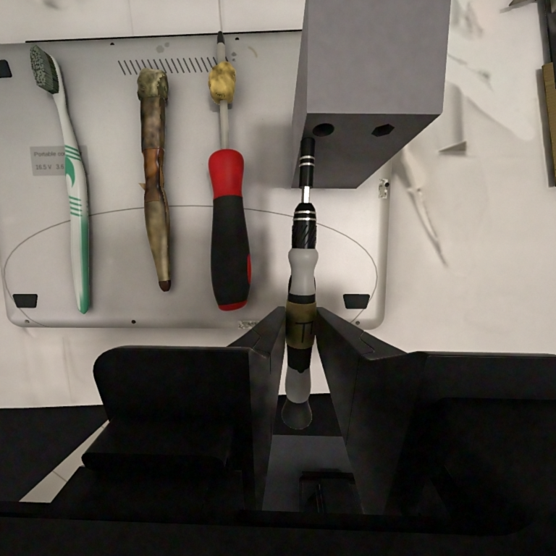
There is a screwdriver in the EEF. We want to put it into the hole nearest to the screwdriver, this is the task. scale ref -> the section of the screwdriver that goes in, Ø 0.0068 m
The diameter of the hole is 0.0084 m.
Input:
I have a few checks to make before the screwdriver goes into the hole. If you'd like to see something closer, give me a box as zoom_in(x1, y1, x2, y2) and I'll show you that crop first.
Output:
zoom_in(240, 80, 350, 190)
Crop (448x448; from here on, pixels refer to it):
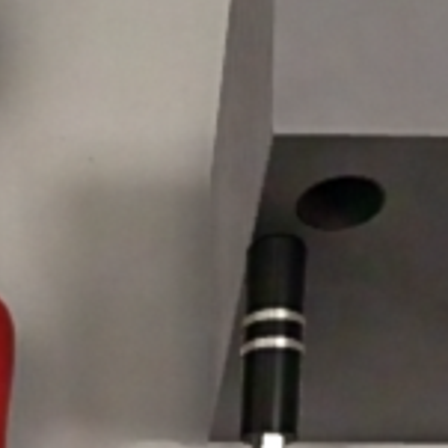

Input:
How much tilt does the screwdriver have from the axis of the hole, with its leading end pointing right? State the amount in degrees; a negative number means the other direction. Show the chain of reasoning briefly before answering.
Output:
Leading end at [276, 246]
10 mm back along its center line: [272, 347]
If it were straight, that would be at [275, 344]
The difference has a component of 2.7 px left
At about 9.29 px/mm, that's 2.7 / 9.29 = 0.3 mm
Its tail end leans asin(0.3 / 10) = 2° that way, so its leading end points right
Final answer: 2

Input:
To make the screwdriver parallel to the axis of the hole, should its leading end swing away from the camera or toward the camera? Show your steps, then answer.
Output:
If it were straight, the screwdriver would be seen about 62° from end-on
It's seen about 66° from end-on
Its tail end leans 66 - 62 = 4° away from the camera, so its leading end points toward the camera
Final answer: Away

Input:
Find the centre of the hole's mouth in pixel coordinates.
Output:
[340, 204]

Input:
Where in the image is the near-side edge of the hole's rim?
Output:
[342, 177]

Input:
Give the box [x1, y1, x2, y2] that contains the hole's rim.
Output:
[298, 177, 382, 228]

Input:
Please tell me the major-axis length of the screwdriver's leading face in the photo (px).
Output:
62 px

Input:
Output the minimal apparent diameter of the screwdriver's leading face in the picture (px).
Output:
30 px

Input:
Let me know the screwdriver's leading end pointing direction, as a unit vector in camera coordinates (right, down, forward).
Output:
[0.02, -0.98, -0.17]

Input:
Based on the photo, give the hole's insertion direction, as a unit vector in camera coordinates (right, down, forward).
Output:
[0.00, -1.00, -0.09]

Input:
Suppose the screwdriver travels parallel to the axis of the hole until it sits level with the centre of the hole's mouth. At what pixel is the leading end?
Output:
[277, 231]

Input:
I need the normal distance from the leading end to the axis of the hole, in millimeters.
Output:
7.4 mm
